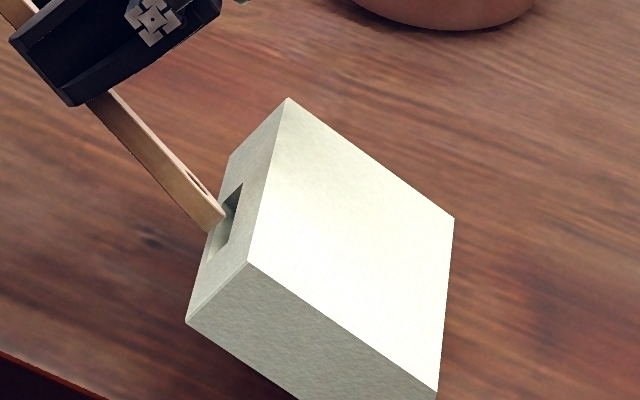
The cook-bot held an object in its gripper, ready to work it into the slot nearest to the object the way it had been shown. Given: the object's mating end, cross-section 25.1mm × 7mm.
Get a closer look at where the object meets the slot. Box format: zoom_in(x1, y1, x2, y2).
zoom_in(20, 40, 300, 320)
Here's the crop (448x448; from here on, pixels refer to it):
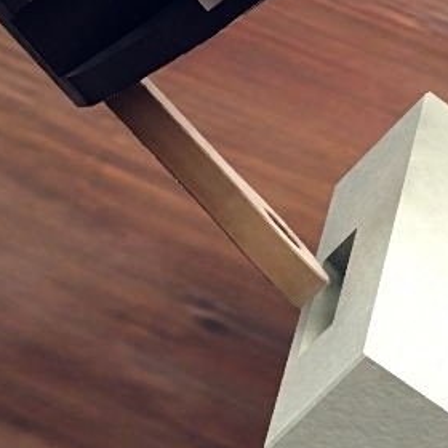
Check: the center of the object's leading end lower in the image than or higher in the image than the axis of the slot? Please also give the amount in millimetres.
lower, 1.5 mm
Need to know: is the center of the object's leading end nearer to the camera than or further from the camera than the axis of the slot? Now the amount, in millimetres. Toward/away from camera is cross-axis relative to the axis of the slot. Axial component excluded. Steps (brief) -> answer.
Leading end at (315, 293), slot at (328, 291)
Gap along the axis ≈ 1.4 mm
Pushed straight in, it lands at (322, 297)
Its miss has a component of 1.2 px further from the camera
Scale that way ≈ 1.49 px/mm
Offset = 1.2 / 1.49 = 0.8 mm
=> further, 0.8 mm
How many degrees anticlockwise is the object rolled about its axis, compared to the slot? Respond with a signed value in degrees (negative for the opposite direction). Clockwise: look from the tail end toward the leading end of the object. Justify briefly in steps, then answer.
Across its leading end, its midline runs from (300, 306) to (330, 279)
Matched to the slot, that would run from (301, 302) to (329, 283)
So it's rolled about 27° anticlockwise
=> +27
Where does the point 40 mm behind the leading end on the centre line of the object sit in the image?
(159, 126)
